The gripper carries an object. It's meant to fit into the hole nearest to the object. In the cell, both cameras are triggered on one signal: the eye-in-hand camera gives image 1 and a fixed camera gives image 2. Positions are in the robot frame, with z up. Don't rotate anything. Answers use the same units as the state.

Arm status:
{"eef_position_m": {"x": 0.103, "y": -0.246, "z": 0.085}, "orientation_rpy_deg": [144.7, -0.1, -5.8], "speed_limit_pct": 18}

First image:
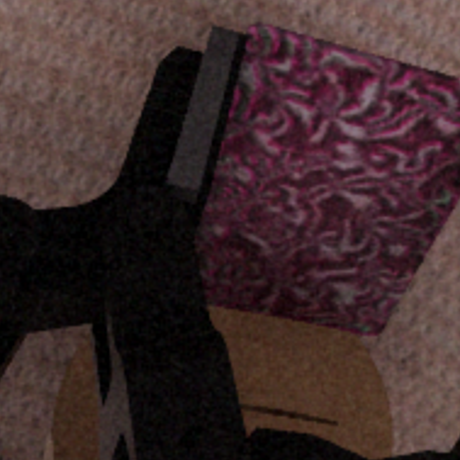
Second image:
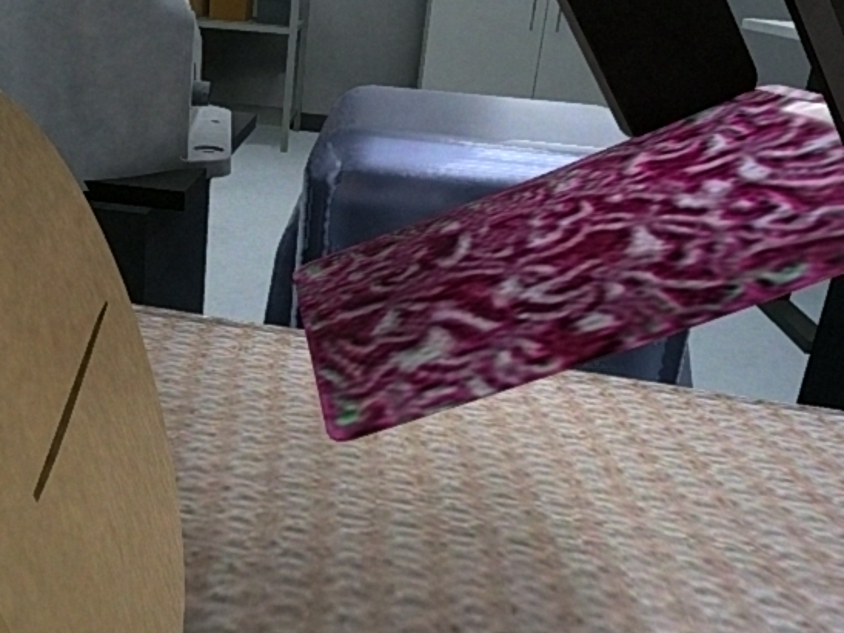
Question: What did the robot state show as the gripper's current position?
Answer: {"x": 0.103, "y": -0.246, "z": 0.085}
